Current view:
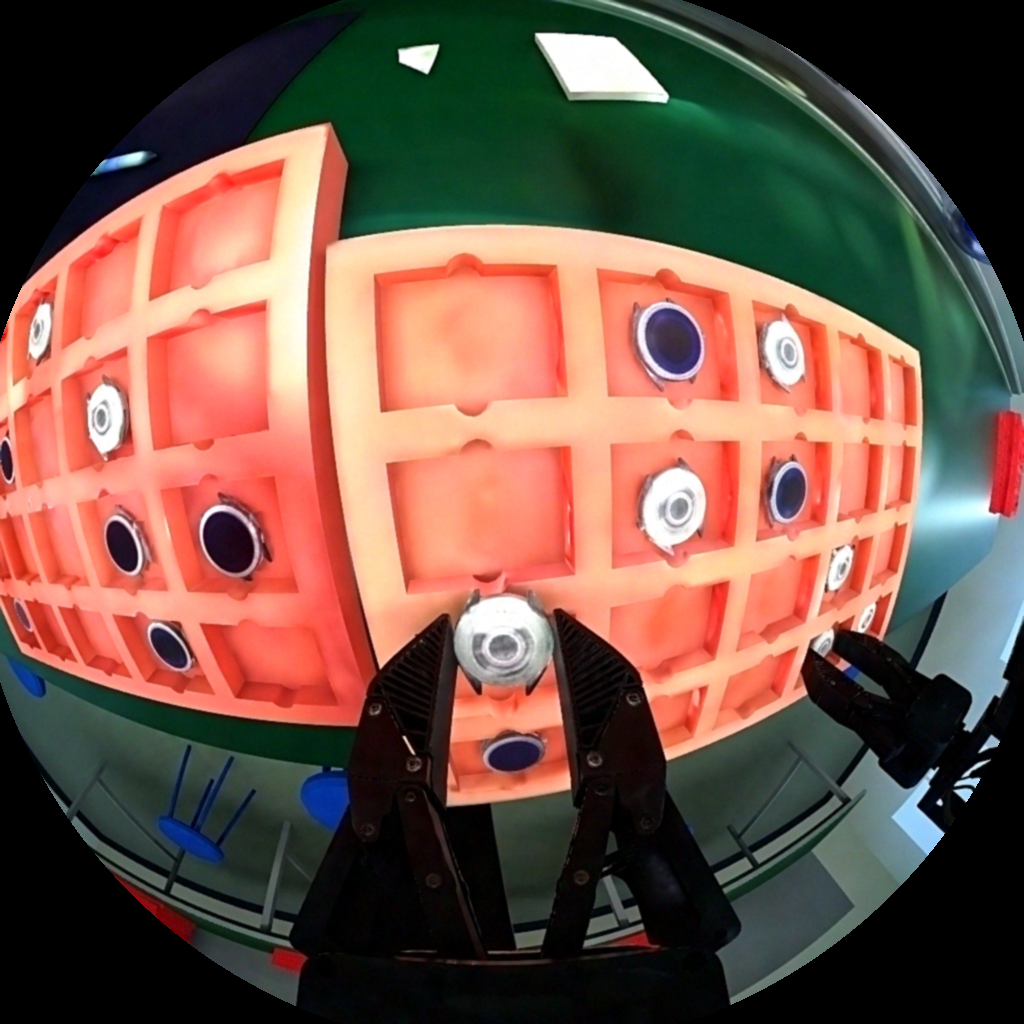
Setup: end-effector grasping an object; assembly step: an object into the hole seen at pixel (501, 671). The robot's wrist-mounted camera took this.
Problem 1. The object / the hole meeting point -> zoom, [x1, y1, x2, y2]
[350, 360, 710, 720]
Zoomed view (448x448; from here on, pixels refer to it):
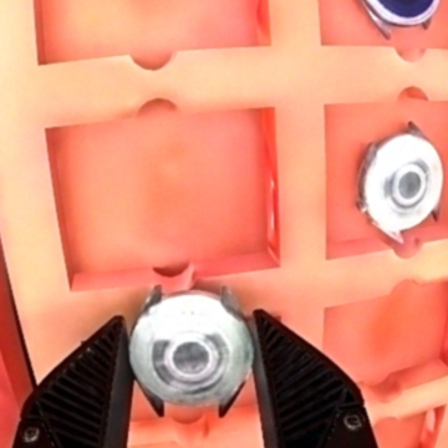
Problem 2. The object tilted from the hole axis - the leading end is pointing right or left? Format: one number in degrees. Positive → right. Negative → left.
7
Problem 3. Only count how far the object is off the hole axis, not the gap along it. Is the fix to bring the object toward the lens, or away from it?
Away from the lens, 33 mm.
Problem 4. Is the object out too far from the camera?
No
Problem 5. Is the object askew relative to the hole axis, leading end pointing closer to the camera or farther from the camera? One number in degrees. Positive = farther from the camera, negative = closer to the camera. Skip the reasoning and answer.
12
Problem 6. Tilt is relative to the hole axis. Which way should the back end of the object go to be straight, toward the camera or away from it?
Away from the camera, by 12°.
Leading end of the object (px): (191, 345)
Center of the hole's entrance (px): (188, 388)
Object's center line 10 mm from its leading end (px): (191, 357)
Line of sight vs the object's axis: 23°
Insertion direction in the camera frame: [-0.16, -0.25, 0.95]
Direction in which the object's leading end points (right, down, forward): [-0.01, -0.06, 1.00]
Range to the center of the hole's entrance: 19.7 cm
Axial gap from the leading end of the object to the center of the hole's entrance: 18 mm
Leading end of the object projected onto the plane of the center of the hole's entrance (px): (184, 319)
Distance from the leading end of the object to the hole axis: 34 mm
